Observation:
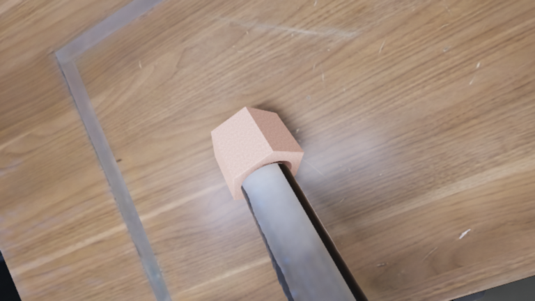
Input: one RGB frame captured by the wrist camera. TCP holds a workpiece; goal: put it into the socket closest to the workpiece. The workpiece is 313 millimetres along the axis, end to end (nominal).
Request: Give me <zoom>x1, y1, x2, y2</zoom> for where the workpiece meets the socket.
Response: <zoom>170, 111, 360, 301</zoom>
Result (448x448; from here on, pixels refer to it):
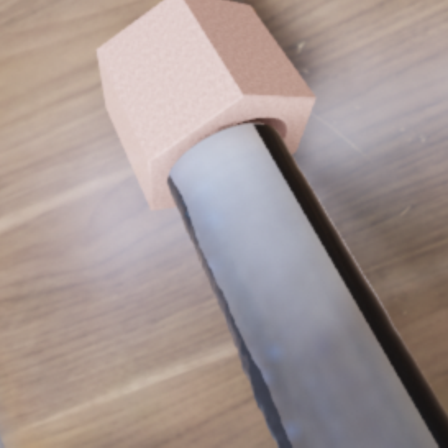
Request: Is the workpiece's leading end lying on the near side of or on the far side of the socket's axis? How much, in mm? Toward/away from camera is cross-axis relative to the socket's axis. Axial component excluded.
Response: near side, 7.1 mm
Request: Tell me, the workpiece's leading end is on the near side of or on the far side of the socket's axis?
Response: near side
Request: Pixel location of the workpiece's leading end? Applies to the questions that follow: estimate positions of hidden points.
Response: x=223, y=157
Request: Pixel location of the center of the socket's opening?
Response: x=232, y=156
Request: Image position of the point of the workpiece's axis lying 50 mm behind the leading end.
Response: x=285, y=278
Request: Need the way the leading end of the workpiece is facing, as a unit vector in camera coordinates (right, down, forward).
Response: [-0.42, -0.75, 0.51]
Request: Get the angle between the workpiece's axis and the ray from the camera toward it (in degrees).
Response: 65.2°
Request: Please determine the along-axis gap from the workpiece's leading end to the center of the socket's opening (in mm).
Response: 1.7 mm
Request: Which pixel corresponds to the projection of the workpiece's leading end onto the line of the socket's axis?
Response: x=234, y=159
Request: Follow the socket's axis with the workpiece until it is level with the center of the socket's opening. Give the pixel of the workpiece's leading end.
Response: x=221, y=153
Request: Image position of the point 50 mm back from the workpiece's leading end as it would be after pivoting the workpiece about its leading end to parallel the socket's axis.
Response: x=289, y=276
